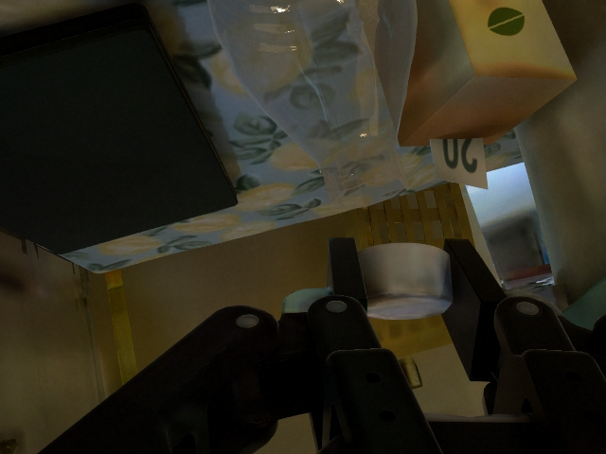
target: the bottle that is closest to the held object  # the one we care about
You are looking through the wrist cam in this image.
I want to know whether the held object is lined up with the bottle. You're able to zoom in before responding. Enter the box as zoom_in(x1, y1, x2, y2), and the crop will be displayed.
zoom_in(240, 90, 460, 310)
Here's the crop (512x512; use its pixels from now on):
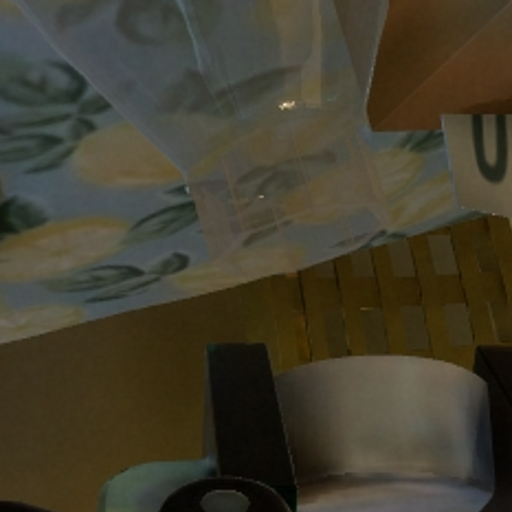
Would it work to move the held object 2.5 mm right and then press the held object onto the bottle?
No. That move goes the wrong way. Swing the held object's tail end 13° right and 8° away from the camera, pivoting on its leading end. Move the held object 2.5 mm left. Then slide it straight on.
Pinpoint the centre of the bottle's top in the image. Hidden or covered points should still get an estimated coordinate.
(302,241)
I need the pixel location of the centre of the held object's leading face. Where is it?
(369,393)
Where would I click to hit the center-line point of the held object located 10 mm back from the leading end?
(373,474)
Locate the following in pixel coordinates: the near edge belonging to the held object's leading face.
(362,351)
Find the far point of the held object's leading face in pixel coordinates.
(375,429)
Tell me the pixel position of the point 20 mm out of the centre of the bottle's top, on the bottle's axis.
(347,394)
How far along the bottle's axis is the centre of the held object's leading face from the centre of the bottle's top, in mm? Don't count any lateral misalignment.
20.4 mm
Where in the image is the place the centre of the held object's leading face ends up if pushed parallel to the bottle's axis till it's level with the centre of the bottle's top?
(322,237)
